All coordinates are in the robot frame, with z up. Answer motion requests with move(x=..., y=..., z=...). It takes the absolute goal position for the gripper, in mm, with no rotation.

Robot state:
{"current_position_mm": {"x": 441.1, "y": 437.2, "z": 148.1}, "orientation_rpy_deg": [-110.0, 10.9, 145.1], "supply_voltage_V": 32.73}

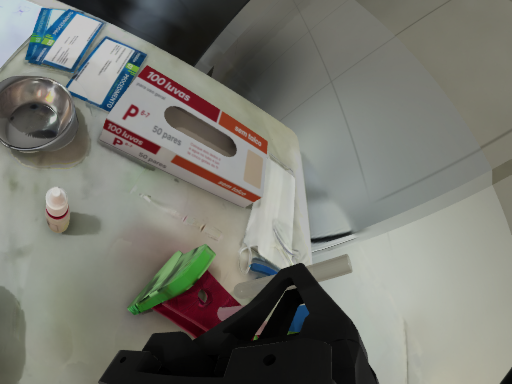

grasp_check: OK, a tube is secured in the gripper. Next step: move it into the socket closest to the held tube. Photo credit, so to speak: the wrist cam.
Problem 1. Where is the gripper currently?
{"x": 441.1, "y": 437.2, "z": 148.1}
